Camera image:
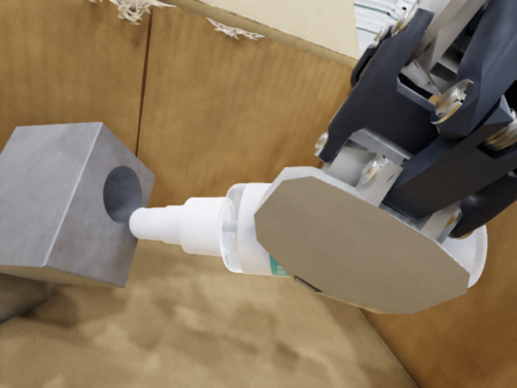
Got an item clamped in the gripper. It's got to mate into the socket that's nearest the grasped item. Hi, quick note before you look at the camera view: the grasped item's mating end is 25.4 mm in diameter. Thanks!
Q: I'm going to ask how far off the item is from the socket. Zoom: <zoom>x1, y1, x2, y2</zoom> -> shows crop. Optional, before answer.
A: <zoom>50, 100, 290, 340</zoom>
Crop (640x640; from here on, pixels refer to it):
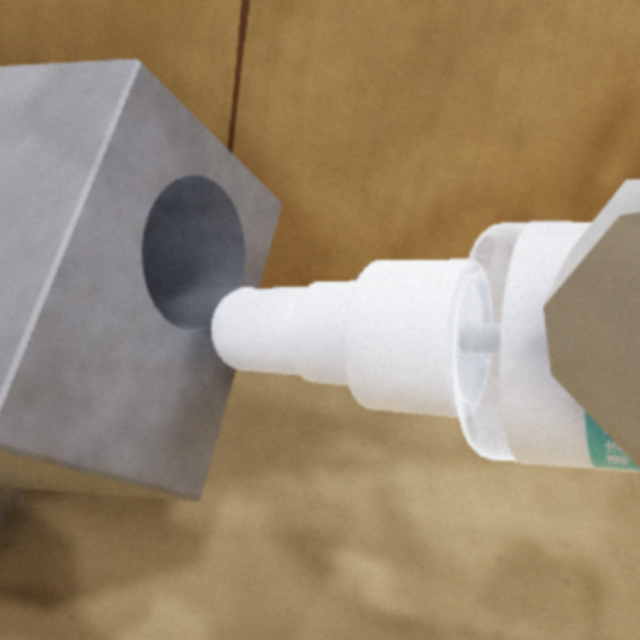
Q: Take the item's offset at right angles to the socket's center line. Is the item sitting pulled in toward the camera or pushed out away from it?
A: Pushed out away from the camera, 6.9 mm.
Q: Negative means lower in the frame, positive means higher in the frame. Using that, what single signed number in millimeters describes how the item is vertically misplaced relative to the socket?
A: -13.2 mm
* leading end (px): (235, 328)
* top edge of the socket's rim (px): (201, 176)
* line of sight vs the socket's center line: 53 degrees
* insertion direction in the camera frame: [-0.98, 0.00, 0.20]
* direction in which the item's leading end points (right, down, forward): [-0.98, -0.02, 0.20]
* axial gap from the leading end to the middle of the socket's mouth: 3.0 mm
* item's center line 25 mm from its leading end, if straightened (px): (363, 331)
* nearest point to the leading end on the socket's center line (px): (214, 253)
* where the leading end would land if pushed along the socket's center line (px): (220, 327)
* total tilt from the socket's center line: 1 degree
